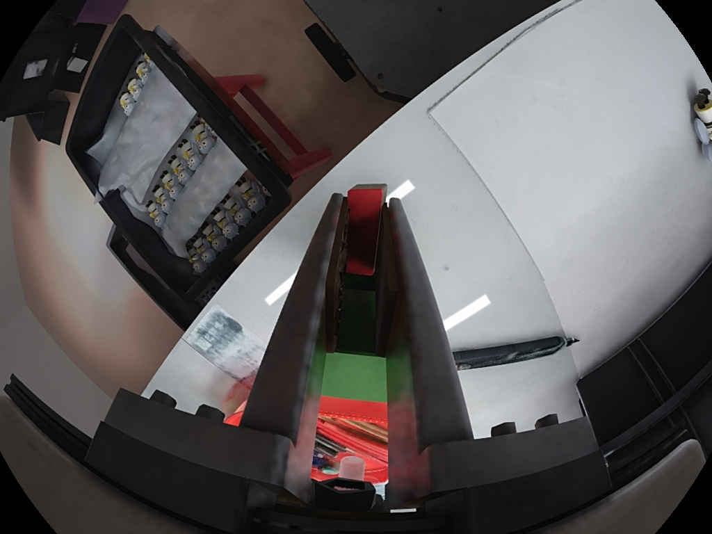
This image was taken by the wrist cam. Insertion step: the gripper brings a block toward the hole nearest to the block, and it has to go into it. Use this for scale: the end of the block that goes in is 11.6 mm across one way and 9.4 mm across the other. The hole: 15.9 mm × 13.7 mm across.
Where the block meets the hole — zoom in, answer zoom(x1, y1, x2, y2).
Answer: zoom(280, 140, 440, 300)
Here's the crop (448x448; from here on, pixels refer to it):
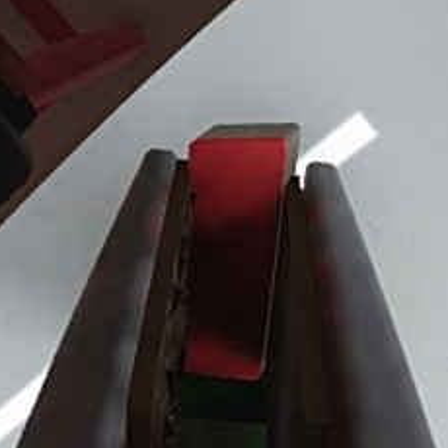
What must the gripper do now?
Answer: Roll the block 12° anticlockwise, as seen from its rear end. Then push it straight in.
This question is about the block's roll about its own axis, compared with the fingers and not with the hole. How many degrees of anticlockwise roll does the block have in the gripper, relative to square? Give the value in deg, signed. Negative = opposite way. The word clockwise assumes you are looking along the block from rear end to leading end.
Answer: -15
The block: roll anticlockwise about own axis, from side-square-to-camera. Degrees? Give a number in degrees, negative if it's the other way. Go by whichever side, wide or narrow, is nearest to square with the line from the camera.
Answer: -14
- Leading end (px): (227, 362)
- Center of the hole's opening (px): (226, 393)
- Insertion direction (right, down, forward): [-0.05, 0.86, 0.51]
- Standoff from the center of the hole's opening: 5 mm
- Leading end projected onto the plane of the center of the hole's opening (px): (225, 393)
